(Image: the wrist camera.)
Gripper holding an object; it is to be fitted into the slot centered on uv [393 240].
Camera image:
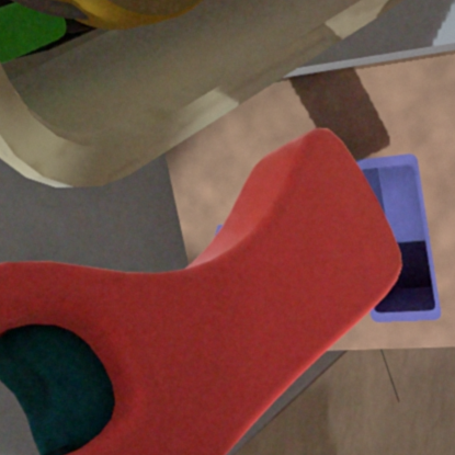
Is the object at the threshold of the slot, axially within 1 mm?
no
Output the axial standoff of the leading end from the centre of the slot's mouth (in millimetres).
25.8 mm
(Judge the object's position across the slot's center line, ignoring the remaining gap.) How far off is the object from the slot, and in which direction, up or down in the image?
14.8 mm up
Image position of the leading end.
x=346, y=205
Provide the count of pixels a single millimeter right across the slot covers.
4.0
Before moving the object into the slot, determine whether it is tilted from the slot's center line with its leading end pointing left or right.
left
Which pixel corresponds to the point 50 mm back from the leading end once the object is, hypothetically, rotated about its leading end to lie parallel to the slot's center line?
x=243, y=275
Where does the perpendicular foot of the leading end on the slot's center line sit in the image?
x=357, y=272
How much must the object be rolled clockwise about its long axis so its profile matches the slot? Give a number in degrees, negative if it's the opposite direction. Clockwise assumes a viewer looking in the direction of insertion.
20
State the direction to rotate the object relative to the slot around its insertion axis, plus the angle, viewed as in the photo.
clockwise, 20°
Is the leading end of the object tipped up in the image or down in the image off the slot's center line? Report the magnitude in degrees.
0 degrees
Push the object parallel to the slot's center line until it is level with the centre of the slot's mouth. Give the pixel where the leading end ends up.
x=383, y=180
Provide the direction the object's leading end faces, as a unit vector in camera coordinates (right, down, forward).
[0.34, -0.28, 0.90]
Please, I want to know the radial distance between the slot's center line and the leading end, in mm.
15.0 mm
